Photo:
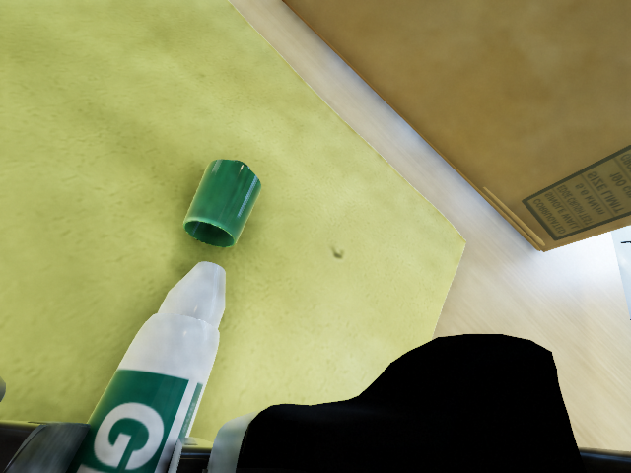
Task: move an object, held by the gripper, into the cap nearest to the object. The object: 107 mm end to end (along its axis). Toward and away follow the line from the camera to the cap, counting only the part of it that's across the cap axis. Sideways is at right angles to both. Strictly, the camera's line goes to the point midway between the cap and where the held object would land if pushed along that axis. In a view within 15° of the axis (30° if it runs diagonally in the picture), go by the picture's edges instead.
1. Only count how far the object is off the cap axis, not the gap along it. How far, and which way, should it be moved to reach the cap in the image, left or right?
4.1 mm left
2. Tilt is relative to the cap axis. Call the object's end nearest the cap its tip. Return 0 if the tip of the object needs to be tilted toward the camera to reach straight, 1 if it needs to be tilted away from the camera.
0
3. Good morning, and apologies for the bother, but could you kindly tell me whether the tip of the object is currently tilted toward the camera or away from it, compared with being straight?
Away
